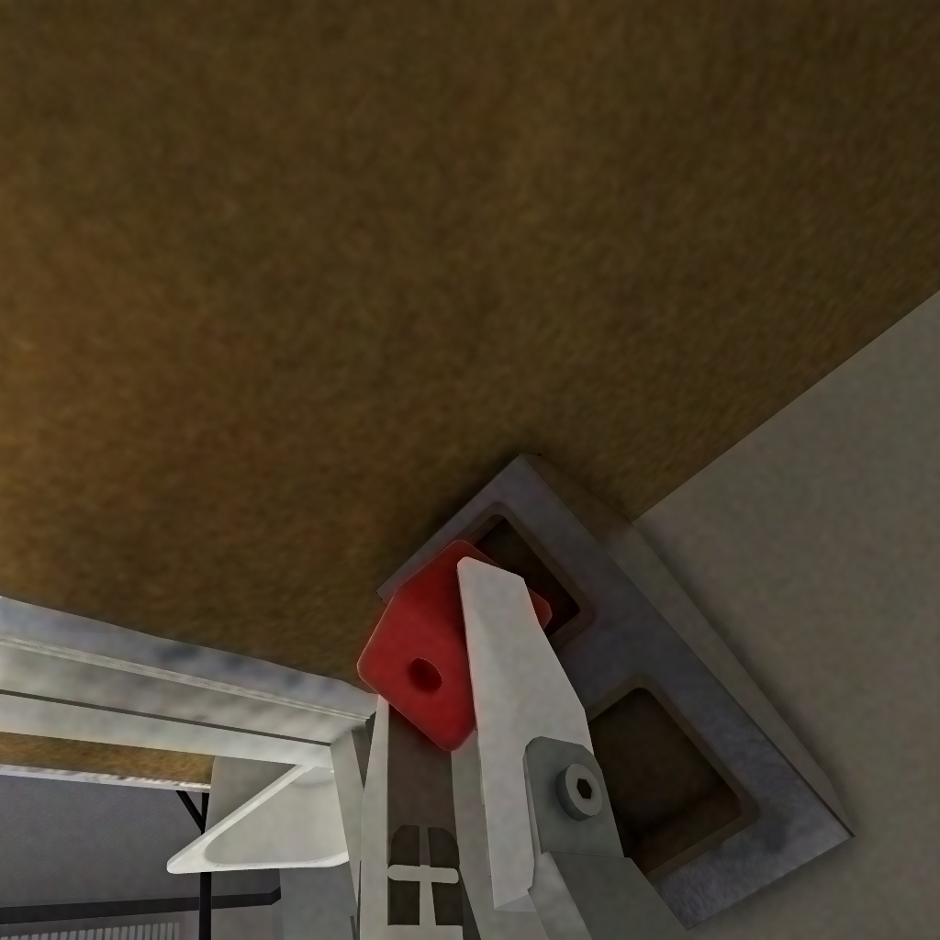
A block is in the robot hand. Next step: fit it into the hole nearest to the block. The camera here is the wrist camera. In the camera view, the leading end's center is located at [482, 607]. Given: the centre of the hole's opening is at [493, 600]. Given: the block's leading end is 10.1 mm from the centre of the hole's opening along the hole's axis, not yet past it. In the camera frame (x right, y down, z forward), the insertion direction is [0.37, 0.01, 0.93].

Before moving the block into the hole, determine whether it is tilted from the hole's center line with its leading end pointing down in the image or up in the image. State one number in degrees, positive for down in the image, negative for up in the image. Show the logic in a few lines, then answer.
Leading end at [482, 607]
30 mm back along its center line: [431, 668]
If it were straight, that would be at [438, 635]
The difference has a component of 35.9 px down in the image
At about 4.18 px/mm, that's 35.9 / 4.18 = 8.6 mm
Its rear end leans asin(8.6 / 30) = 17° that way, so its leading end points up in the image
=> -17
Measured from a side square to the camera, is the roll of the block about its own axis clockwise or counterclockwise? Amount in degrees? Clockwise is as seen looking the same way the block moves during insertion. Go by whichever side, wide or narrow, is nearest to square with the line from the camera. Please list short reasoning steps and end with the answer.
Across its leading end, its midline runs from [438, 573] to [528, 643]
Square to the camera, that would run from [440, 569] to [526, 647]
So it's rolled about 5° counterclockwise
=> Counterclockwise, 5 degrees
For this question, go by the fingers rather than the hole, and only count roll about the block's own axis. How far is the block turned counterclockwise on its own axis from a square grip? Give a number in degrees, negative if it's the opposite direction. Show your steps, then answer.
Across its leading end, its midline runs from [438, 573] to [528, 643]
Square in the fingers, that would run from [443, 566] to [522, 650]
So it's rolled about 11° counterclockwise
=> +11
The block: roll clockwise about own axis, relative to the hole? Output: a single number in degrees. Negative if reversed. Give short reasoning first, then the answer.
Across its leading end, its midline runs from [438, 573] to [528, 643]
Matched to the hole, that would run from [444, 565] to [521, 650]
So it's rolled about 12° counterclockwise
=> -12
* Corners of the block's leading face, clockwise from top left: [461, 533], [557, 605], [502, 678], [417, 609]
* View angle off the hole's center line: 23 degrees
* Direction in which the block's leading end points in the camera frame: [0.44, -0.27, 0.86]
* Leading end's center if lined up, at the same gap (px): [482, 607]
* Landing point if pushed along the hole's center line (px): [494, 600]
